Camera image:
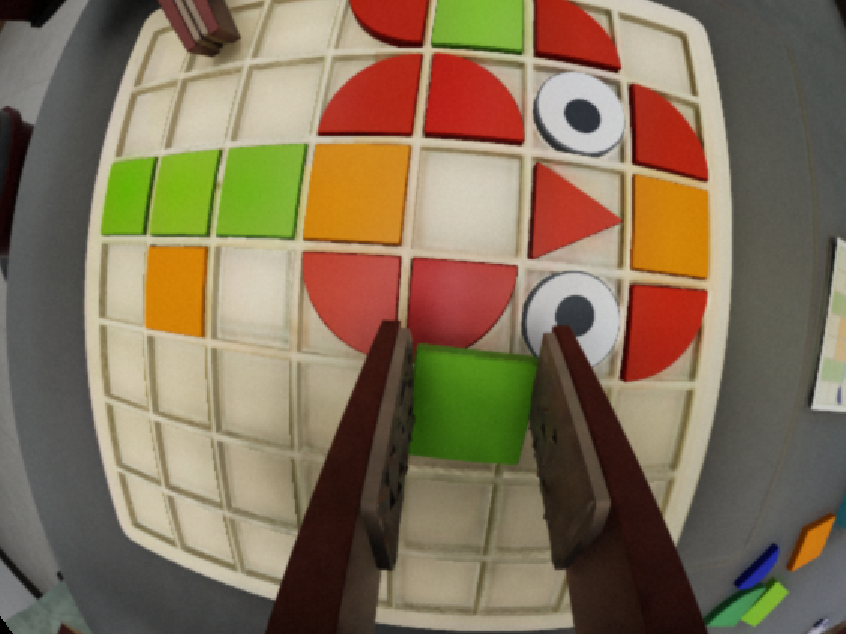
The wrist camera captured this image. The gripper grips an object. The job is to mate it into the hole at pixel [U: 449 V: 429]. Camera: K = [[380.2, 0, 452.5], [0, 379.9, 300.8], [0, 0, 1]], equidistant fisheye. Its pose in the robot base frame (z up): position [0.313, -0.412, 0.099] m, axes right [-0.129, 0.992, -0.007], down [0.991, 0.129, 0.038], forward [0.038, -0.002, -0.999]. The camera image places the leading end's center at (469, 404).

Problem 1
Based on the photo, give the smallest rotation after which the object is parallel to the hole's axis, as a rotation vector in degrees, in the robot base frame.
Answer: [1, -9, 0]

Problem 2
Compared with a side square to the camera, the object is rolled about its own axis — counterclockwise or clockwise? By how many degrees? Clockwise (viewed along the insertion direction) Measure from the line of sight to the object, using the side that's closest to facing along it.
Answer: 12° clockwise

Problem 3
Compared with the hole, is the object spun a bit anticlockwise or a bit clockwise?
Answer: clockwise

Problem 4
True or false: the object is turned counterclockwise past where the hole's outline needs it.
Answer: False

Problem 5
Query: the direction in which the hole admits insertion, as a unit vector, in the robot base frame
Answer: [0.00, 0.00, -1.00]

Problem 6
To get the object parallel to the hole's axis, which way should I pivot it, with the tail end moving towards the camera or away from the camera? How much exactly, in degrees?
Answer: 10° towards

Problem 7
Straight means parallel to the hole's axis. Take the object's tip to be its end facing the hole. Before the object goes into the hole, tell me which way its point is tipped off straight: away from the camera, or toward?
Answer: Toward

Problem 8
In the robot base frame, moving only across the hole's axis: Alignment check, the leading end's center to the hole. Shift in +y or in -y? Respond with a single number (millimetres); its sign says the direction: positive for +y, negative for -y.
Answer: -3

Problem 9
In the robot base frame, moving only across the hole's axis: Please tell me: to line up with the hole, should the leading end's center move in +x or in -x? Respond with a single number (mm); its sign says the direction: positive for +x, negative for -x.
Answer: +11

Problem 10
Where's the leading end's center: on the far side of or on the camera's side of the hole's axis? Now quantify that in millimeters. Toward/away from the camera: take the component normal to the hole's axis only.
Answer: 10 mm to the camera's side

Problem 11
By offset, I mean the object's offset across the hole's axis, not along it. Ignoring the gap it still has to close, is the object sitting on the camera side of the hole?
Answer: Yes

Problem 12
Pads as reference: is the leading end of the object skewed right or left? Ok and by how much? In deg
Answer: 0°
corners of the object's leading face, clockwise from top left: (417, 342), (537, 356), (515, 455), (407, 445)
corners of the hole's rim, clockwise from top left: (401, 374), (506, 383), (494, 477), (396, 469)
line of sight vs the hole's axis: 21°
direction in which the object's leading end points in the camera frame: [0.00, -0.20, 0.98]
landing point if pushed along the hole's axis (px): (468, 391)
